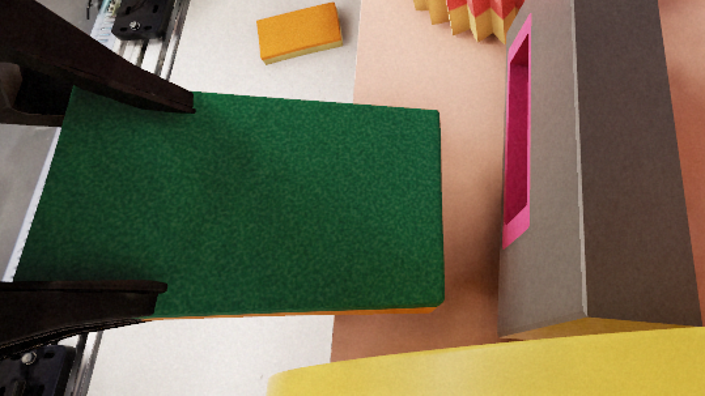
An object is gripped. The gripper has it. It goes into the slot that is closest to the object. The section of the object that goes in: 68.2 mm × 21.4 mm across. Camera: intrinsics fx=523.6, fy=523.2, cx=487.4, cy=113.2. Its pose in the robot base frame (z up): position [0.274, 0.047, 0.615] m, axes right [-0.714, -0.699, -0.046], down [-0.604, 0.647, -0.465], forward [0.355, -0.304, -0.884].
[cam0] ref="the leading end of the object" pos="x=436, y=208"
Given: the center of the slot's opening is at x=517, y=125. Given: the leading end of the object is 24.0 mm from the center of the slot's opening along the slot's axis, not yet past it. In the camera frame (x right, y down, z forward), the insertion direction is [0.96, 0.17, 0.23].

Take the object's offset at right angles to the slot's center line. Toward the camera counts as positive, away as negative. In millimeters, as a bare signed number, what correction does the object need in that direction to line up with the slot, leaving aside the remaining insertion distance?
3.8

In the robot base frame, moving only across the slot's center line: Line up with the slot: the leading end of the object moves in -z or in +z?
+z

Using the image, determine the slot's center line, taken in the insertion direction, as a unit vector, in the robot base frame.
[-0.70, -0.63, -0.33]

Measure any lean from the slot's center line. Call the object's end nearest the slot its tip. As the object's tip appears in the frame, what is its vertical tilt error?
Tip tilted up

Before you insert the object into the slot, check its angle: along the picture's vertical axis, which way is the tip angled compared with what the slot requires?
Up

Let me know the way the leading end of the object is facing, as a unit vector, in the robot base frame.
[-0.62, -0.71, -0.35]

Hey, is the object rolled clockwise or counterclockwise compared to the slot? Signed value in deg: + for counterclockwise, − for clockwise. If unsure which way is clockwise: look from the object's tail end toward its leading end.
-1

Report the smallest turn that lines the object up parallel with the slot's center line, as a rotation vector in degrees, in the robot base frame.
[1, 2, -6]

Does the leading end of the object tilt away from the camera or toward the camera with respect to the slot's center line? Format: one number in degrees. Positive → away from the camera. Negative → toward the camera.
4
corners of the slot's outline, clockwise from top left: x=528, y=31, x=527, y=208, x=505, y=225, x=509, y=62
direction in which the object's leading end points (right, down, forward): [0.95, 0.08, 0.30]
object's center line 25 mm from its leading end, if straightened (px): x=365, y=199
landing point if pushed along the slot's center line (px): x=501, y=216
